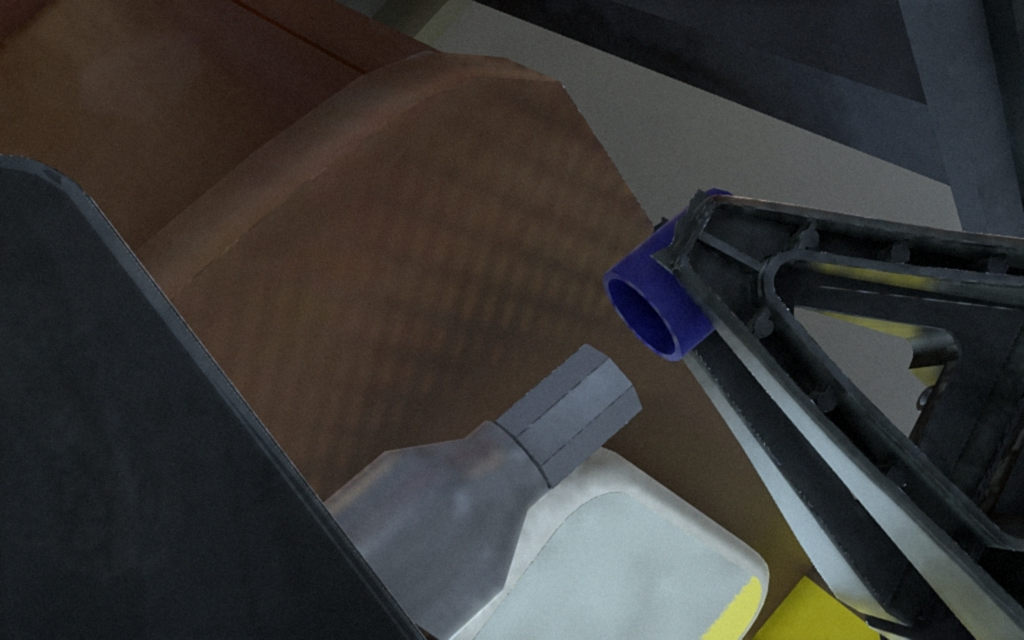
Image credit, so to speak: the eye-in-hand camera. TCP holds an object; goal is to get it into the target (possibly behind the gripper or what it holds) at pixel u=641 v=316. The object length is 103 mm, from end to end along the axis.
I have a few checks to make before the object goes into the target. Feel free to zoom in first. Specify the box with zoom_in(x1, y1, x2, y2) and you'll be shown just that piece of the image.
zoom_in(390, 110, 920, 640)
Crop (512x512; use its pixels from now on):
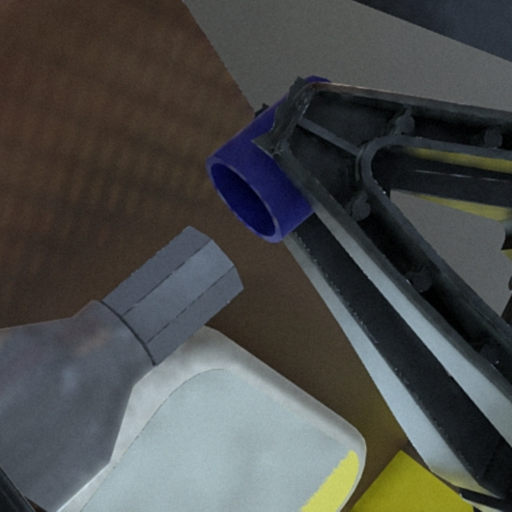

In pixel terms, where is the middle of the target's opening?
x=242, y=199

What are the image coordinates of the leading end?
x=212, y=260

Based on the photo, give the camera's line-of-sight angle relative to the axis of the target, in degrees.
73

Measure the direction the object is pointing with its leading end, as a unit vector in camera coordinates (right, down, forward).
[0.74, -0.61, 0.28]

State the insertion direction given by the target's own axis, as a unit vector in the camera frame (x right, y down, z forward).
[0.76, -0.61, 0.20]

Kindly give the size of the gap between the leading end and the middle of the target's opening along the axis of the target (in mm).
11

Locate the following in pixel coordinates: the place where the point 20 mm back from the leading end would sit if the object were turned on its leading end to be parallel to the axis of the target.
x=114, y=341

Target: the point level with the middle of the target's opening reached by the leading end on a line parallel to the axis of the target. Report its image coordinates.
x=264, y=216

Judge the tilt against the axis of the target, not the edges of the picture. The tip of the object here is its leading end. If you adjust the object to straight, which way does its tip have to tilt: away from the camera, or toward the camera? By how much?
Toward the camera, 4 degrees

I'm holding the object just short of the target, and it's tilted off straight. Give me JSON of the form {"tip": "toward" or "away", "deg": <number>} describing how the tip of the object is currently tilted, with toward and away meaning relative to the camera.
{"tip": "away", "deg": 4}

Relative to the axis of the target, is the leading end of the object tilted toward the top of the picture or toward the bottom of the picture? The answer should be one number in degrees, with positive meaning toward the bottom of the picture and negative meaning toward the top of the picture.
-1

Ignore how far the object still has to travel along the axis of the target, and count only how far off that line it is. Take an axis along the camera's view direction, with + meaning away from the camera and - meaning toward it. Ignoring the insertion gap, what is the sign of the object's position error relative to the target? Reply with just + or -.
-
